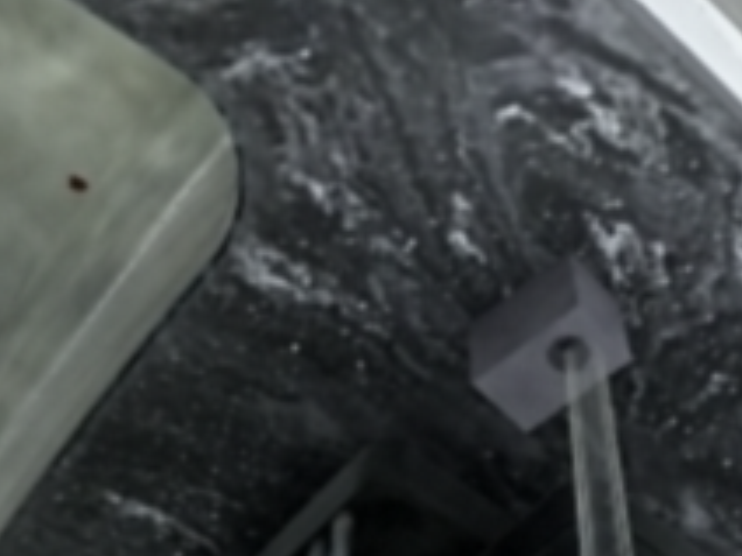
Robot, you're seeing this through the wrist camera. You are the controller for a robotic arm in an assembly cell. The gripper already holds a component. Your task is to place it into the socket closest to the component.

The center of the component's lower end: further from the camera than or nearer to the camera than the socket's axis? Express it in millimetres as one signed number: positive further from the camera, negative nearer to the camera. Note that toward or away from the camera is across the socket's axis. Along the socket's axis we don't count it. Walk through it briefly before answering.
Leading end at (584, 356), socket at (568, 354)
Gap along the axis ≈ 2.5 mm
Pushed straight in, it lands at (583, 352)
Its miss has a component of 0.4 px nearer to the camera
Scale that way ≈ 3.25 px/mm
Offset = 0.4 / 3.25 = 0.1 mm
Final answer: -0.1
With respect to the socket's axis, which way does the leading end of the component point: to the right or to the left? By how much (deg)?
Right, 1 deg
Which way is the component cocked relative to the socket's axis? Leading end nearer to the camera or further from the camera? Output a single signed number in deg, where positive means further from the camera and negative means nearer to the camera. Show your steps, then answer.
If it were straight, the component would be seen about 31° from end-on
It's seen about 26° from end-on
Its tail end leans 31 - 26 = 5° nearer to the camera, so its leading end points further from the camera
Final answer: 5
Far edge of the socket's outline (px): (571, 372)
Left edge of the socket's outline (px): (546, 357)
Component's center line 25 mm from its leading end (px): (589, 401)
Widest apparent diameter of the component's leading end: 39 px
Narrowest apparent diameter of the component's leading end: 34 px
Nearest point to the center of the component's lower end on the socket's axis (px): (569, 359)
